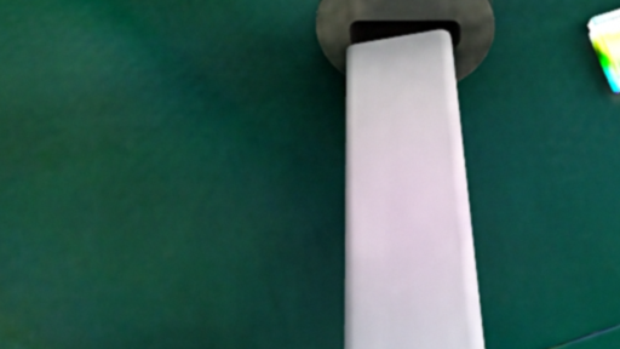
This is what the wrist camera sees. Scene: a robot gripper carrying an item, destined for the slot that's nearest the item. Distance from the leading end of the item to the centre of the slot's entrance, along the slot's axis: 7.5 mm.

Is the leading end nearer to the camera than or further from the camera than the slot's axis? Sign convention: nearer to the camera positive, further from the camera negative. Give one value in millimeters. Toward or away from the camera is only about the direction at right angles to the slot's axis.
0
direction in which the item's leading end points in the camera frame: [-0.05, -0.87, 0.49]

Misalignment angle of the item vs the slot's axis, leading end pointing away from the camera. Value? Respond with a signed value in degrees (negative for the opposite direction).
-1

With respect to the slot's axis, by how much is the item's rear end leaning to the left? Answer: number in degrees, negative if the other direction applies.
-3

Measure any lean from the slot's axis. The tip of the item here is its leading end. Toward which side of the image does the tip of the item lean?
Left
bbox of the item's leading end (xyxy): [343, 27, 453, 67]
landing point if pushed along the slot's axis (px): (399, 34)
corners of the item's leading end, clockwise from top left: (343, 46), (449, 27), (453, 50), (352, 67)
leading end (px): (398, 48)
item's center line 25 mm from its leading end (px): (401, 98)

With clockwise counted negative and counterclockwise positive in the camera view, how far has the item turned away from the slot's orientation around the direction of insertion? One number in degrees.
+10°
